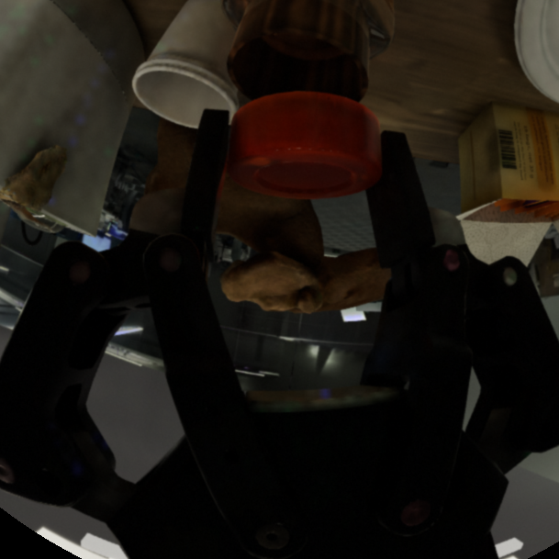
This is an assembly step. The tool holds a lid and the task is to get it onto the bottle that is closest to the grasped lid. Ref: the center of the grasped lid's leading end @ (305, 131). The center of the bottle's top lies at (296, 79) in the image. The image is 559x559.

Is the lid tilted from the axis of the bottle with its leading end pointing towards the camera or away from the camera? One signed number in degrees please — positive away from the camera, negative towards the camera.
-1

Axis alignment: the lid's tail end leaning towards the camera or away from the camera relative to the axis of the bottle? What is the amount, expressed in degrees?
Away, 1 degree

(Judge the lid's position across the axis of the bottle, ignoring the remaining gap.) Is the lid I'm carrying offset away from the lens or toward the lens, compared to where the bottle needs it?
It's offset away from the lens.

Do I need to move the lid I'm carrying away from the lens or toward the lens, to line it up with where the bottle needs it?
I need to move it toward the lens.

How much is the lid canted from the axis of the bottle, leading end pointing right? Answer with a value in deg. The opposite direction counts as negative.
-7

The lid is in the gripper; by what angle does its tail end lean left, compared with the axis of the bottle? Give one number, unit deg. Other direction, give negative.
-7

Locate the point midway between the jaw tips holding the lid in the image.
(302, 133)

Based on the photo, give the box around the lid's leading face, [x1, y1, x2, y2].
[231, 90, 379, 158]

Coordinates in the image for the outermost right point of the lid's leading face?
(377, 135)

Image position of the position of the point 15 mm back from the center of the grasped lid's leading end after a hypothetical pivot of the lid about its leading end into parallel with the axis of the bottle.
(298, 178)

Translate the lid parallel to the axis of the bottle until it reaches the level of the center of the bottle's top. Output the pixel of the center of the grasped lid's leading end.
(307, 117)

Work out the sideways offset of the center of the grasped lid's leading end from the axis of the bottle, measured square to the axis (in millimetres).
19.2 mm
